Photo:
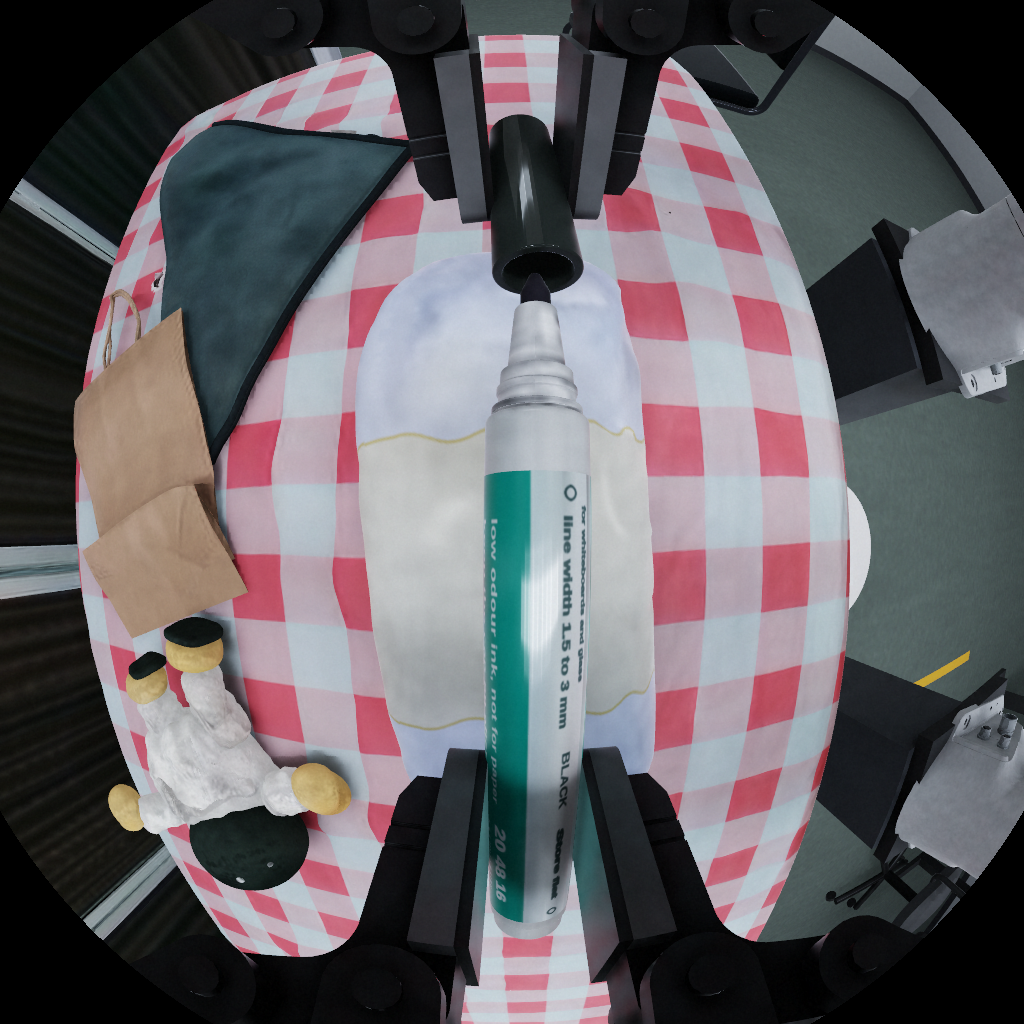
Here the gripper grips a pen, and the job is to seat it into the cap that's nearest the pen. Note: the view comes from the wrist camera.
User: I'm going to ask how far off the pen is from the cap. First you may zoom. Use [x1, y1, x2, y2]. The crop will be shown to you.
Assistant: [450, 210, 670, 430]
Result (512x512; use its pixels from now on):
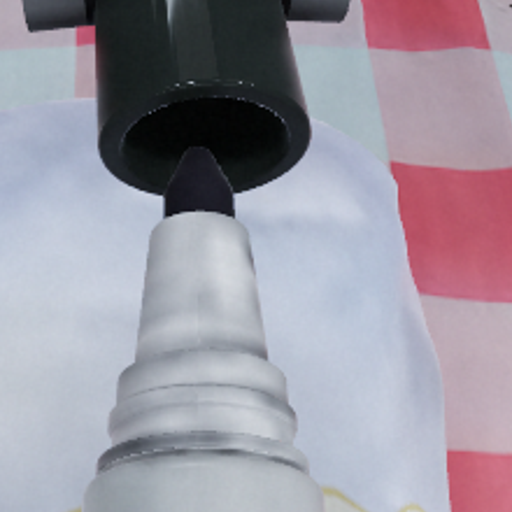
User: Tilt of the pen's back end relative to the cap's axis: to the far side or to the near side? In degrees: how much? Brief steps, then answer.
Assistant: Leading end at (197, 151)
20 mm back along its center line: (202, 394)
If it were straight, that would be at (224, 396)
The difference has a component of 2.8 px to the near side
At about 4.9 px/mm, that's 2.8 / 4.9 = 0.6 mm
Its back end leans asin(0.6 / 20) = 2° that way, so its leading end points to the far side
=> 2° to the near side
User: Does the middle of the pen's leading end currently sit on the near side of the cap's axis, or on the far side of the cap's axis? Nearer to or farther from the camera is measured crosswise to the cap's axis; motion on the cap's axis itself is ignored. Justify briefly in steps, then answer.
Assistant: Leading end at (197, 151), cap at (205, 146)
Gap along the axis ≈ 1.7 mm
Pushed straight in, it lands at (195, 133)
Its miss has a component of 13.9 px to the near side
Scale that way ≈ 7.17 px/mm
Offset = 13.9 / 7.17 = 1.9 mm
=> Near side
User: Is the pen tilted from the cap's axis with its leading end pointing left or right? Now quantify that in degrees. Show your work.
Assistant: Leading end at (197, 151)
20 mm back along its center line: (202, 394)
If it were straight, that would be at (224, 396)
The difference has a component of 21.8 px left
At about 14.94 px/mm, that's 21.8 / 14.94 = 1.5 mm
Its back end leans asin(1.5 / 20) = 4° that way, so its leading end points right
=> 4° right
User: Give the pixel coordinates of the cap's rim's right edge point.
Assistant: (289, 140)
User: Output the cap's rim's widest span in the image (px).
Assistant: 167
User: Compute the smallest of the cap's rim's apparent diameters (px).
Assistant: 89
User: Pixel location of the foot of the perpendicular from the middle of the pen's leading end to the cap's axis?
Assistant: (207, 164)
